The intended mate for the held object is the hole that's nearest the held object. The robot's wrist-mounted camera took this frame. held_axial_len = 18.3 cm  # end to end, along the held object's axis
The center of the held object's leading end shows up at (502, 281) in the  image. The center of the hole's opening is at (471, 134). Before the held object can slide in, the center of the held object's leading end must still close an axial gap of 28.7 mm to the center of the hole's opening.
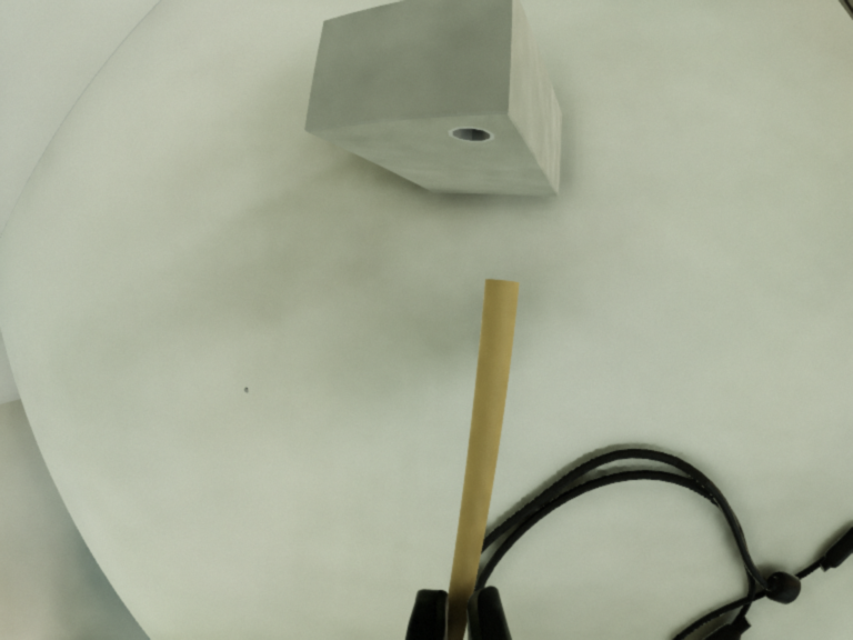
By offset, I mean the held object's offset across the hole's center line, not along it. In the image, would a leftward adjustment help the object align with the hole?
Yes
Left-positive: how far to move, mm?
8.3 mm
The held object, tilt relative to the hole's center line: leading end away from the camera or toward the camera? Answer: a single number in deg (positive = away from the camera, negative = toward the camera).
+3
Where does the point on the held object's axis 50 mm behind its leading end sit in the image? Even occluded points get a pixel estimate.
(472, 520)
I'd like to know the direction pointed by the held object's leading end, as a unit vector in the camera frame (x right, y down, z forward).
[0.09, -0.99, -0.05]
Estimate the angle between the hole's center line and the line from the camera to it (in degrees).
71°
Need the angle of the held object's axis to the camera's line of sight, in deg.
87°
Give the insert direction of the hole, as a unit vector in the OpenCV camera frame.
[0.09, -0.99, -0.11]
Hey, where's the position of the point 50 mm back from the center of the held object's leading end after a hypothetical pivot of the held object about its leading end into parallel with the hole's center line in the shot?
(472, 513)
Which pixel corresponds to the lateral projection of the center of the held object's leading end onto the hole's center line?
(459, 276)
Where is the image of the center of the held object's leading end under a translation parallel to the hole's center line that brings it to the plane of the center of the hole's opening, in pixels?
(513, 136)
